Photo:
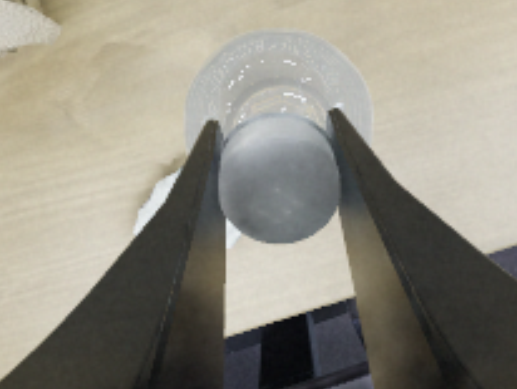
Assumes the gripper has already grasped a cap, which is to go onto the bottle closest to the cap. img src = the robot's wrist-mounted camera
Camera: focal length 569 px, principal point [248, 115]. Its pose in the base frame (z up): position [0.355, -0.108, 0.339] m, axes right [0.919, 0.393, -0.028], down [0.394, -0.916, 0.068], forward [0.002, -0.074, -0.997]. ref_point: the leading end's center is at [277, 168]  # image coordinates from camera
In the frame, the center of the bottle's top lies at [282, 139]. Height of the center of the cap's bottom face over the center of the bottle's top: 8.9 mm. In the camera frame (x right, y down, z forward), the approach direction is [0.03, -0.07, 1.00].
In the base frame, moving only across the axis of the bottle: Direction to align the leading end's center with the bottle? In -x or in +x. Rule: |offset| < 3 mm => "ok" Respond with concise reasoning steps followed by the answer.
Move right ≈ 1.3 mm, along [0.92, 0.39, 0.00]
Move down in the image ≈ -5.9 mm, along [0.39, -0.92, 0.00]
x: 1.3 × 0.92 + -5.9 × 0.39 = -1.1 mm
Answer: ok
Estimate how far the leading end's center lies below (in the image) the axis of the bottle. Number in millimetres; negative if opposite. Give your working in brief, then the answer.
Leading end at [277, 168], bottle at [282, 139]
Gap along the axis ≈ 8.9 mm
Pushed straight on, it lands at [276, 163]
Its miss has a component of 23.7 px down in the image
Scale that way ≈ 4.01 px/mm
Offset = 23.7 / 4.01 = 5.9 mm
Answer: 5.9
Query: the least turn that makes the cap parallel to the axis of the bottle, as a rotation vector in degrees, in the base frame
[-14, -7, 0]
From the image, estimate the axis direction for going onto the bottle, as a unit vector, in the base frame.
[0.00, 0.00, -1.00]
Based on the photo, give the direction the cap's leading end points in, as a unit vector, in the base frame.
[-0.12, 0.25, -0.96]
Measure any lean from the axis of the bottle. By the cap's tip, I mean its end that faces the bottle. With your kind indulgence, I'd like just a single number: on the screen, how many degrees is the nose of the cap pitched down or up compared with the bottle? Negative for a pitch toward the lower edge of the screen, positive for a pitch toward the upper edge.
+16°
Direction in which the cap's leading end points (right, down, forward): [0.01, -0.34, 0.94]
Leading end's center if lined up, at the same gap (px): [283, 143]
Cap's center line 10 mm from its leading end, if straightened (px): [278, 176]
